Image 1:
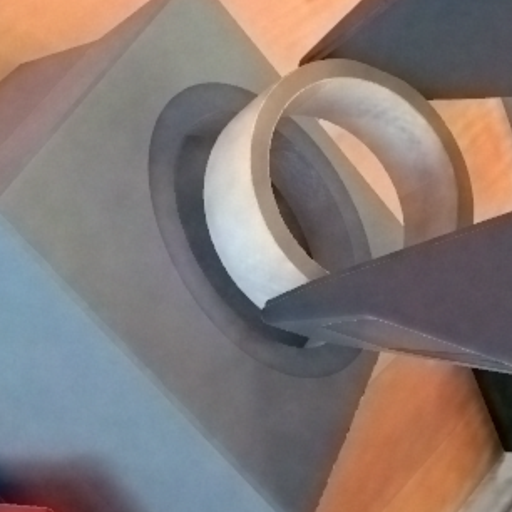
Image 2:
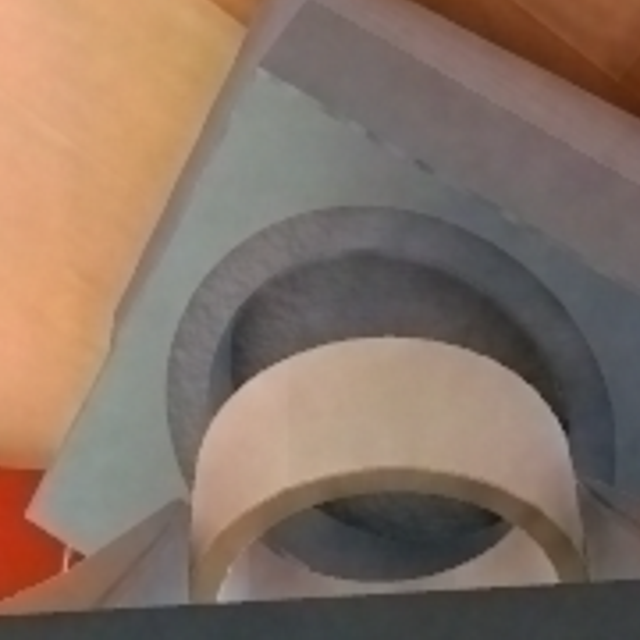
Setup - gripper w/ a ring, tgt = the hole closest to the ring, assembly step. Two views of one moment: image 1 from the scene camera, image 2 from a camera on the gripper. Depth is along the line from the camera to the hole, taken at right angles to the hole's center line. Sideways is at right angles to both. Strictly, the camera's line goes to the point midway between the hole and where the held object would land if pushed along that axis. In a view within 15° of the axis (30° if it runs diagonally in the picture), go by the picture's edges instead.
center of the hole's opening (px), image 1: x=270, y=227
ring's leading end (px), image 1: x=316, y=213
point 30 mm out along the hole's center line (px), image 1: x=413, y=147
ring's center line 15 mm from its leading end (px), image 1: x=367, y=182
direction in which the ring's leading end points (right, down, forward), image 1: [-0.50, 0.24, 0.83]
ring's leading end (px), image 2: x=383, y=475
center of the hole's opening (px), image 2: x=383, y=424
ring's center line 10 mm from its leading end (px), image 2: x=387, y=564
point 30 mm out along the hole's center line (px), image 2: x=325, y=623
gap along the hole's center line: 10 mm
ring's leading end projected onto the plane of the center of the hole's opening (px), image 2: x=398, y=421
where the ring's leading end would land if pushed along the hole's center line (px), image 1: x=273, y=237

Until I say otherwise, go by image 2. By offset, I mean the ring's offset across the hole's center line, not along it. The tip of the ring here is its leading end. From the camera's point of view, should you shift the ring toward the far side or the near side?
The far side

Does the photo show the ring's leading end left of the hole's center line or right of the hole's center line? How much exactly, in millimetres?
right, 2 mm

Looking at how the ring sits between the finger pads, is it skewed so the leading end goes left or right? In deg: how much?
right, 1°

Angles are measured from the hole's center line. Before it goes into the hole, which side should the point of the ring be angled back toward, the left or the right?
It should be angled back toward the right.

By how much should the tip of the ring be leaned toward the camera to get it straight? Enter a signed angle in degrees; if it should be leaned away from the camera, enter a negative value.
-13°

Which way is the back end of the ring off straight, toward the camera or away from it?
Away from the camera, by 13°.

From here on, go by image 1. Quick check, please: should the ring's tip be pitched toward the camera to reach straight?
Yes

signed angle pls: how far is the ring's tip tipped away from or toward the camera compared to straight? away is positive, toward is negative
+20°

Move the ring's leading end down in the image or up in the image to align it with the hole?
up
